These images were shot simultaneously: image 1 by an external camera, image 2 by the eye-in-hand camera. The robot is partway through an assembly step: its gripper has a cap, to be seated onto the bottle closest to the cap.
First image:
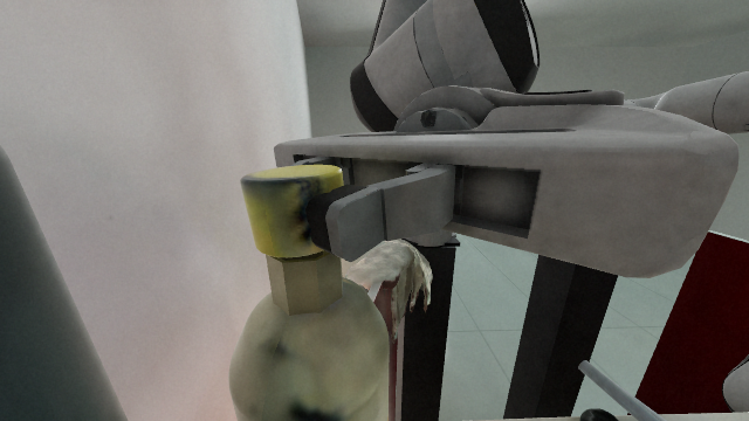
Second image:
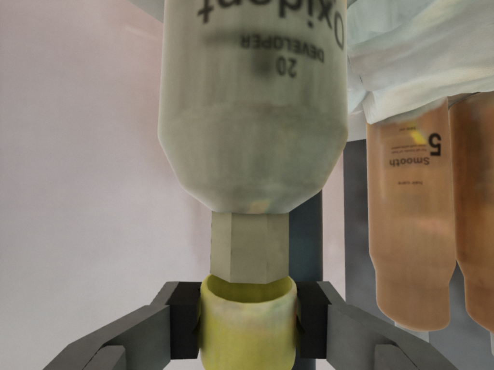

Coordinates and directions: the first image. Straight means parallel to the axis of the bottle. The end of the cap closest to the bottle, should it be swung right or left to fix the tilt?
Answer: It should be swung left.
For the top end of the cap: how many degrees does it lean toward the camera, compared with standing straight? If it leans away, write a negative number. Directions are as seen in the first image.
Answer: +2°
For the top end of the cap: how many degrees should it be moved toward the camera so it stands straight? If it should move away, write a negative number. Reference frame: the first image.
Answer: -2°
